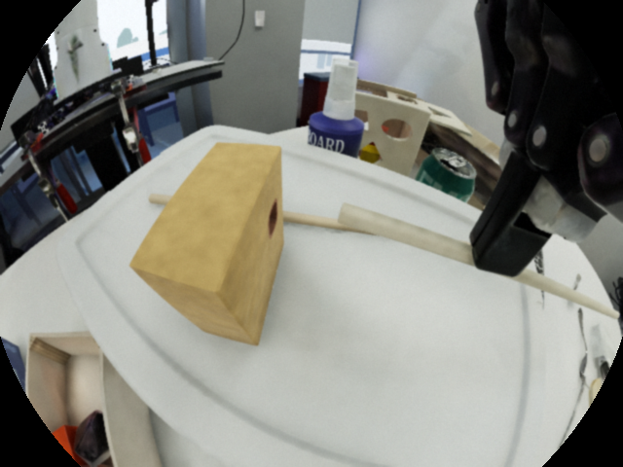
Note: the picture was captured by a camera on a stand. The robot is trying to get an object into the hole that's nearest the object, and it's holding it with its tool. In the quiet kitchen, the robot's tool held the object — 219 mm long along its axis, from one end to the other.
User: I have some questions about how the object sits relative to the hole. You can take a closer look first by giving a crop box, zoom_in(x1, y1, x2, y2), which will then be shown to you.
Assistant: zoom_in(230, 120, 420, 310)
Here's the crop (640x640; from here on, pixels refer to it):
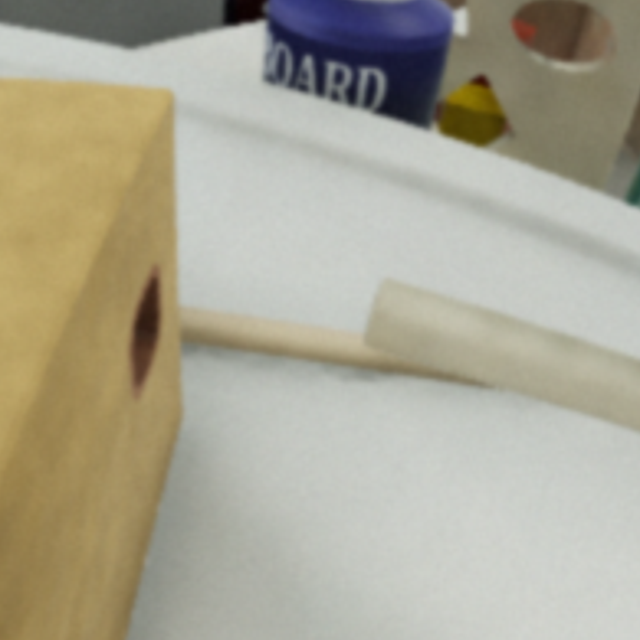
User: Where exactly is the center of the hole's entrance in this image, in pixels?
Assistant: (146, 331)
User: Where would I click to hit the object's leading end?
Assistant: (372, 310)
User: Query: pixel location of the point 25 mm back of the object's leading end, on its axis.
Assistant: (618, 388)
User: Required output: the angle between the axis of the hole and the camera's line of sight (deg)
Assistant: 77.9°
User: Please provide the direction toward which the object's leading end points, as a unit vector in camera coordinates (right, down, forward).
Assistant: [-0.94, -0.30, 0.16]
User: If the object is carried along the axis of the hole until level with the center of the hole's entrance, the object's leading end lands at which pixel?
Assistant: (143, 276)
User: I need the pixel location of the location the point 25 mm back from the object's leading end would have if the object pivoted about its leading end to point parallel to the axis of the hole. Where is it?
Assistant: (615, 352)
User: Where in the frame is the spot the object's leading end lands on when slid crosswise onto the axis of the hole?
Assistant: (359, 364)
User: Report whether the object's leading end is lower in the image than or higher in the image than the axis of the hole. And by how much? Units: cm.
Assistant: higher, 0.55 cm
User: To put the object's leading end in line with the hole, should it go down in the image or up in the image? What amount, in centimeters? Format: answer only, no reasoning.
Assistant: down, 0.55 cm
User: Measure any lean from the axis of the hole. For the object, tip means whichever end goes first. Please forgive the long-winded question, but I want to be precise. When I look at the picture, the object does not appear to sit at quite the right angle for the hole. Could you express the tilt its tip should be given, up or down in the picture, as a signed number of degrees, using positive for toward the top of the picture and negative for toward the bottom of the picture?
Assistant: -8.0°
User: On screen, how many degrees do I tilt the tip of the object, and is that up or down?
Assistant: 8.0°, down
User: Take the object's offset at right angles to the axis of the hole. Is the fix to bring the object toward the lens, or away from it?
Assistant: Away from the lens, 5.5 mm.
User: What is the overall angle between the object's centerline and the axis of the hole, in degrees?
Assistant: 11.2°
